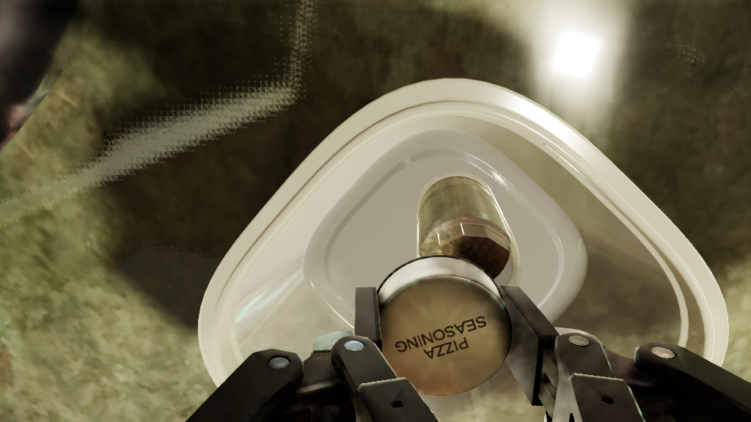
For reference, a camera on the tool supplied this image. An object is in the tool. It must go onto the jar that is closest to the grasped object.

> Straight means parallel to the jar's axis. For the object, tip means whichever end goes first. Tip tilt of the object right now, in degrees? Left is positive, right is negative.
+5°
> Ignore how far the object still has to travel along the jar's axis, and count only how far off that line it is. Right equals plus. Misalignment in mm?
-13.4 mm
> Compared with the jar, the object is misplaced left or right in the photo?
Left
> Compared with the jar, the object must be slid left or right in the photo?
Right
